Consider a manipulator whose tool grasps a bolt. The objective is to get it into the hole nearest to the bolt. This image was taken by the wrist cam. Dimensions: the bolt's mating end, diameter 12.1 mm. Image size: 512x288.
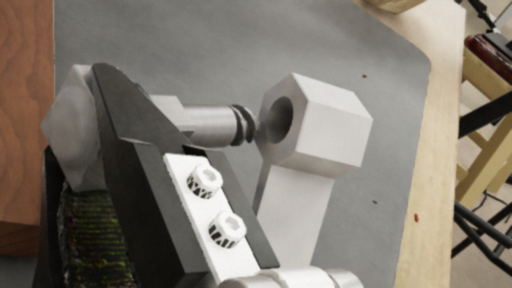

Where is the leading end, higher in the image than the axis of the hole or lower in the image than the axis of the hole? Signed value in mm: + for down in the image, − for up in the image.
3
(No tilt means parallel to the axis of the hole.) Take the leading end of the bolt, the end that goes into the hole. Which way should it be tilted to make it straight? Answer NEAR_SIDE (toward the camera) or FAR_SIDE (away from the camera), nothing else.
NEAR_SIDE
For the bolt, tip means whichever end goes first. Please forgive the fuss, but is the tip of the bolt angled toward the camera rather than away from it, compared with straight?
No
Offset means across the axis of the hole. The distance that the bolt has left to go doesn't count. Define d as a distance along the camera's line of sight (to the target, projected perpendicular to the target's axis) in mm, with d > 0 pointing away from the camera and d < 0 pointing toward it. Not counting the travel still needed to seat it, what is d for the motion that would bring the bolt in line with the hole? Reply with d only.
-7
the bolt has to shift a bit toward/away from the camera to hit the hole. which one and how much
toward, 7 mm
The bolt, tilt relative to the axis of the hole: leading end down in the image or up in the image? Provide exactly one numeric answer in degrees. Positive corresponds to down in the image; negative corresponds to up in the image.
-10
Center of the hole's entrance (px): (278, 120)
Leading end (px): (257, 125)
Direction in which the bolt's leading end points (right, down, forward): [0.65, -0.04, 0.76]
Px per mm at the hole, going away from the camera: 1.8
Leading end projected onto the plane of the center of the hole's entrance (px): (263, 126)
